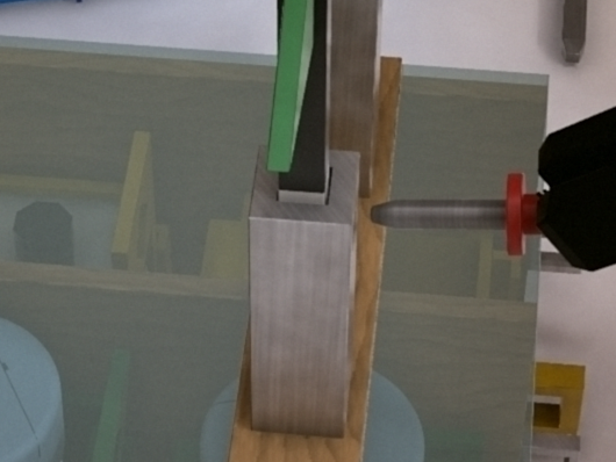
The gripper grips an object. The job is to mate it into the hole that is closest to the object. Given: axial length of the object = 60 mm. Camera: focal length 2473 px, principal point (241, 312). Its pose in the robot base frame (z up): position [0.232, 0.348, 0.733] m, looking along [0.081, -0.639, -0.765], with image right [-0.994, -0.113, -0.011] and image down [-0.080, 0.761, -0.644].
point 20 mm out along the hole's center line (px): (454, 236)
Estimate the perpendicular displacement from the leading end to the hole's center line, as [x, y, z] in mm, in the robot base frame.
[0.0, 0.5, -4.1]
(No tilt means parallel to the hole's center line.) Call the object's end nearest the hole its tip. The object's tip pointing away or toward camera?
away
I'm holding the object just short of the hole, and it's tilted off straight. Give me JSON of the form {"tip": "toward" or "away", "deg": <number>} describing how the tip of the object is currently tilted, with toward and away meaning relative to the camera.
{"tip": "away", "deg": 5}
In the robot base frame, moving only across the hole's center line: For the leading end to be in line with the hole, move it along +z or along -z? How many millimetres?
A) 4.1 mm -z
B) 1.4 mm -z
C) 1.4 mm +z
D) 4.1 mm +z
A
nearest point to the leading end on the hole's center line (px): (370, 230)
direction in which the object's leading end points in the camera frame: [-0.99, 0.00, 0.17]
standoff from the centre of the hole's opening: 3.3 mm
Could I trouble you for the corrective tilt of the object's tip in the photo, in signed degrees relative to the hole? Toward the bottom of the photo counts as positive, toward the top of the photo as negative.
-4°
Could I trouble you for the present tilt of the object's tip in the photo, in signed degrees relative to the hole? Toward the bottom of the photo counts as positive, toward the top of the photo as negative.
+4°
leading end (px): (371, 214)
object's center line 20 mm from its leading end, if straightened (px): (472, 222)
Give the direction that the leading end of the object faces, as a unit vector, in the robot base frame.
[0.99, 0.00, -0.12]
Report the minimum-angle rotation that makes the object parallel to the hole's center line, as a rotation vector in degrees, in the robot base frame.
[0, -7, 0]
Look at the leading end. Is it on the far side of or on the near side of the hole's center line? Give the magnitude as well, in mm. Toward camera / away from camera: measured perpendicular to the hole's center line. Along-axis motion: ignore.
Can't tell exactly from this view: somewhere between 9.0 mm to the near side and 16.0 mm to the far side. A closer look or another angle would help.
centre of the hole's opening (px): (353, 229)
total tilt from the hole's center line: 7 degrees
